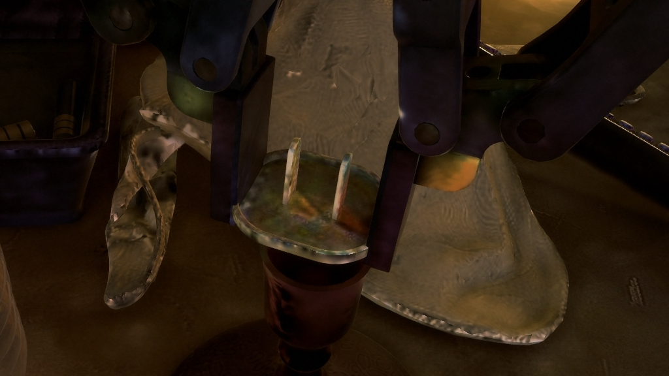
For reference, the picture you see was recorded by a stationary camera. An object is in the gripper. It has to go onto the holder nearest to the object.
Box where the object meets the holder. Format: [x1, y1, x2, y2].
[210, 90, 480, 360]
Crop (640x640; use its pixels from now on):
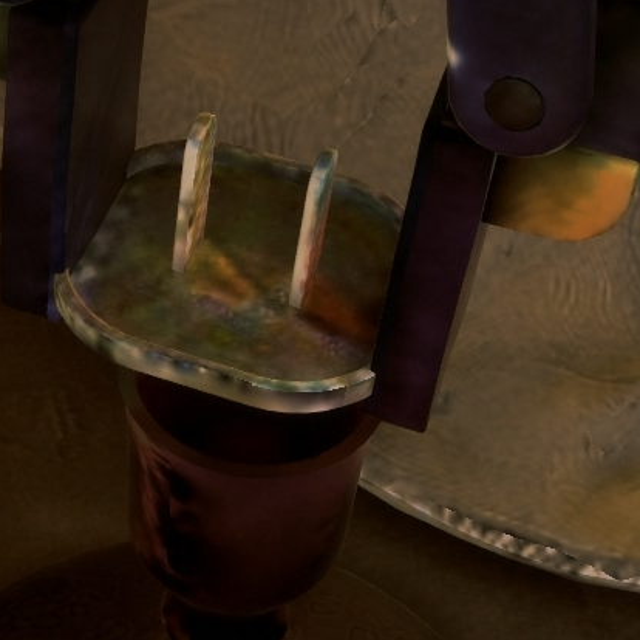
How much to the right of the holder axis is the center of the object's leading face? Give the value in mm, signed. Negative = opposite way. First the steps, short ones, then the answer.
Leading end at [243, 279], holder at [254, 374]
Gap along the axis ≈ 12.4 mm
Pushed straight on, it lands at [234, 363]
Its miss has a component of 21.2 px to the left
Scale that way ≈ 9.18 px/mm
Offset = 21.2 / 9.18 = 2.3 mm
Final answer: -2.3
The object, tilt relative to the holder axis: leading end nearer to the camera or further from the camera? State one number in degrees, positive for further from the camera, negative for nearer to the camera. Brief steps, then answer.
Leading end at [243, 279]
10 mm back along its center line: [253, 208]
If it were straight, that would be at [252, 207]
The difference has a component of 0.6 px nearer to the camera
At about 6.42 px/mm, that's 0.6 / 6.42 = 0.1 mm
Its tail end leans asin(0.1 / 10) = 1° that way, so its leading end points further from the camera
Final answer: +1
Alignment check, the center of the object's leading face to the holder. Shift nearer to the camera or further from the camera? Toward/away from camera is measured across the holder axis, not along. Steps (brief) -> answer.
Leading end at [243, 279], holder at [254, 374]
Gap along the axis ≈ 12.4 mm
Pushed straight on, it lands at [234, 363]
Its miss has a component of 8.2 px further from the camera
Scale that way ≈ 6.58 px/mm
Offset = 8.2 / 6.58 = 1.2 mm
Final answer: Nearer
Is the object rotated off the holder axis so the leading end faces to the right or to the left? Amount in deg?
Left, 1 degree
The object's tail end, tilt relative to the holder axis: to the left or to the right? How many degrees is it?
Right, 1 degree
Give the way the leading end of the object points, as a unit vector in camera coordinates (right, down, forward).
[-0.12, 0.74, 0.66]
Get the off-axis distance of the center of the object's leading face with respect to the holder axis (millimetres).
2.6 mm
